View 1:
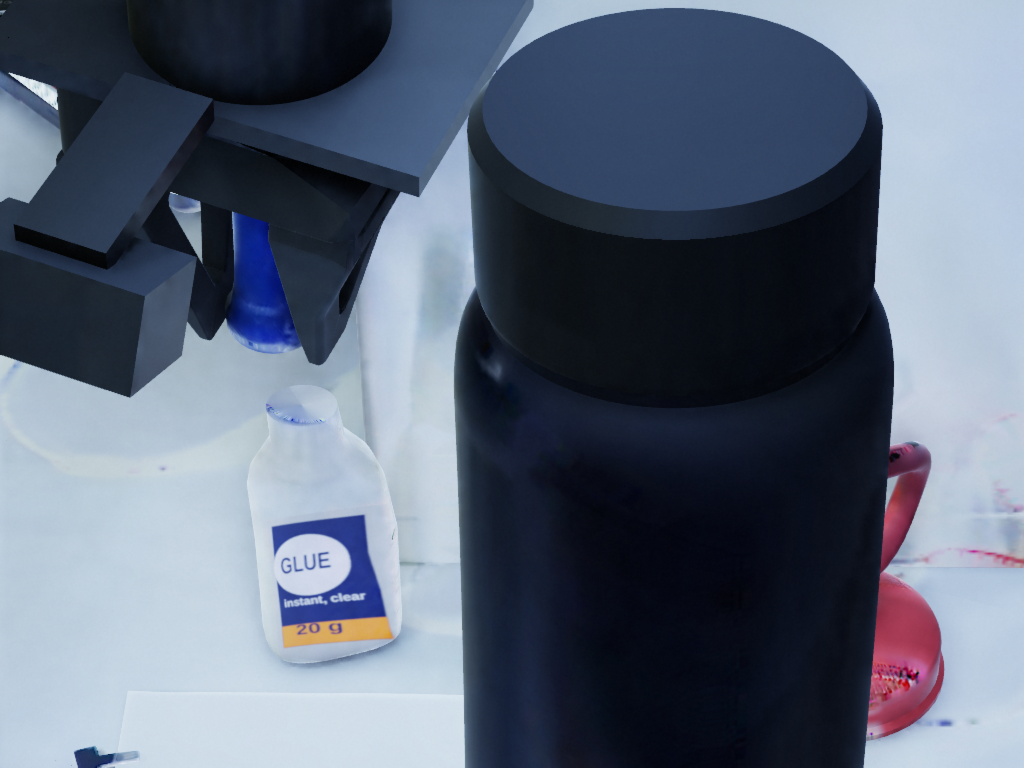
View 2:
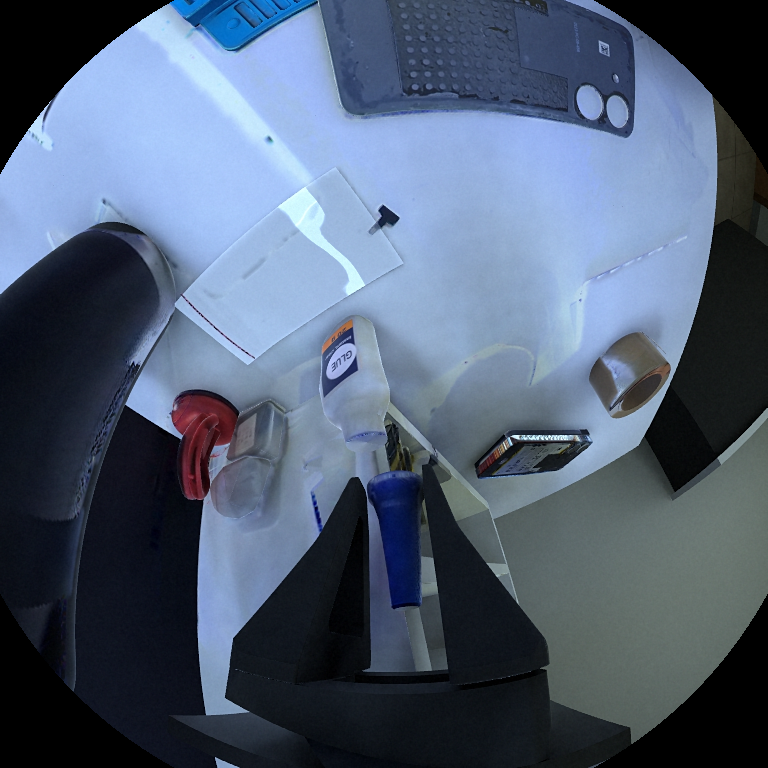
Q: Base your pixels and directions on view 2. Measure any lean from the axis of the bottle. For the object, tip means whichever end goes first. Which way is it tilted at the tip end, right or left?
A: right

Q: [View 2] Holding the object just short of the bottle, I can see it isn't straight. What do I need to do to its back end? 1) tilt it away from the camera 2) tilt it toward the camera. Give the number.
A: 1

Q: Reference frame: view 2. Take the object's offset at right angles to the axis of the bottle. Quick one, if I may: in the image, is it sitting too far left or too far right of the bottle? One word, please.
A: right

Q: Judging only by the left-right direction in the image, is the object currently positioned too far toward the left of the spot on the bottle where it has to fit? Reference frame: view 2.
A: No

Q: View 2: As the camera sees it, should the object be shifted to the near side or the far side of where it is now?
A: the near side

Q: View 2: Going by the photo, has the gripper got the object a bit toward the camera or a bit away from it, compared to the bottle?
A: A bit away from the camera, 3.2 mm.
